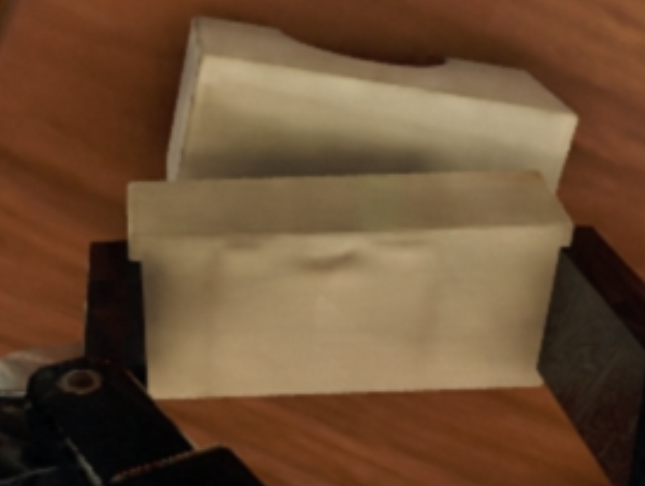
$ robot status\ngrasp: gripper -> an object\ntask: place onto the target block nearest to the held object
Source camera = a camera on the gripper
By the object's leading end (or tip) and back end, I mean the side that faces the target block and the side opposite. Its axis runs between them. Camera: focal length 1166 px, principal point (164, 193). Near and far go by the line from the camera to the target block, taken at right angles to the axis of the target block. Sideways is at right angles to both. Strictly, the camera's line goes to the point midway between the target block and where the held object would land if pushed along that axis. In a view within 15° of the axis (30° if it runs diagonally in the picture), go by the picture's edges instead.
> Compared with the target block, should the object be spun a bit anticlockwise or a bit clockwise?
clockwise
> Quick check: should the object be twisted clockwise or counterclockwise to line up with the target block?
clockwise
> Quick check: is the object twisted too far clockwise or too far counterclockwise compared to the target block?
counterclockwise
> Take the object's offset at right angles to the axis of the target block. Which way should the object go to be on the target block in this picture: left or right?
right
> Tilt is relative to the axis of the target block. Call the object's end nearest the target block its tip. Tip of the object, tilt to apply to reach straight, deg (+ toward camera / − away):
-10°
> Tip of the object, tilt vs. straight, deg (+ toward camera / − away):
10°
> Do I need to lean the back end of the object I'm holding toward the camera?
Yes.
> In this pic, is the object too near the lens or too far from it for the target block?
Too far
